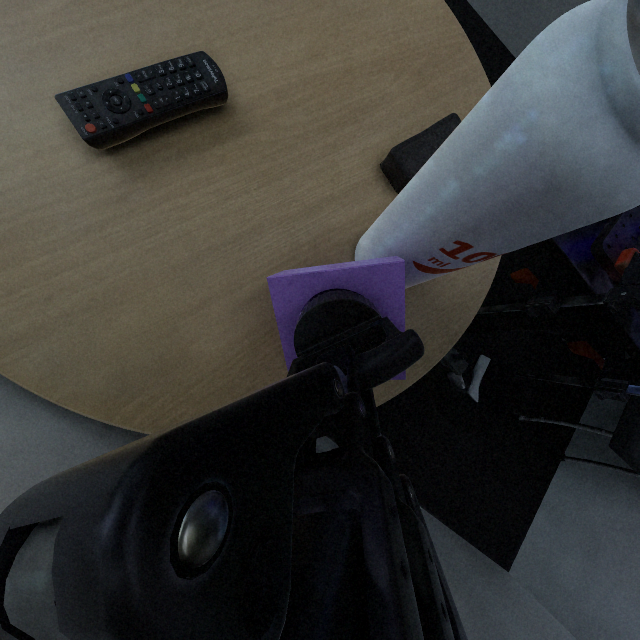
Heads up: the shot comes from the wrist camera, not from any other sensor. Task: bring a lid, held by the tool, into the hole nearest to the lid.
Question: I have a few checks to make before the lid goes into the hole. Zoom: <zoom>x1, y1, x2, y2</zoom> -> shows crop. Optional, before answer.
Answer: <zoom>260, 230, 420, 390</zoom>
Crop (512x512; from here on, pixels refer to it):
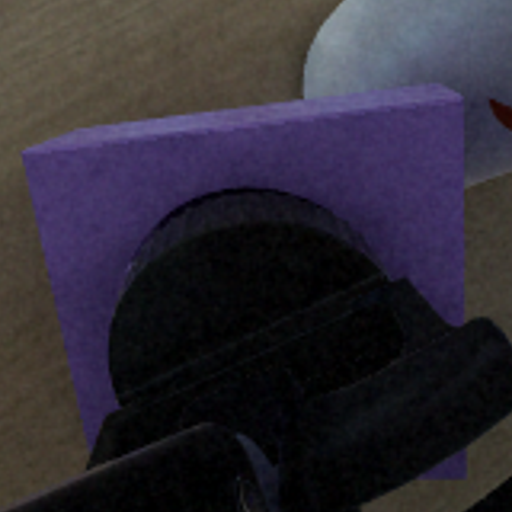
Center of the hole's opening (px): [250, 319]
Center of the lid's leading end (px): [254, 321]
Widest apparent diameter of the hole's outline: 269 px
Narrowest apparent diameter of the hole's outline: 244 px
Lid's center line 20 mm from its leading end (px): [257, 364]
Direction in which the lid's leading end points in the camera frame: [0.05, -0.43, 0.90]
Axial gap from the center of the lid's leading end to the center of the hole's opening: 6 mm
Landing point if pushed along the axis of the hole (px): [256, 312]
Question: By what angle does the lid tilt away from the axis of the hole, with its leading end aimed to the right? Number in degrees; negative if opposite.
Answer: -9
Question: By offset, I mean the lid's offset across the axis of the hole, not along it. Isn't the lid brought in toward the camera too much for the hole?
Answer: Yes
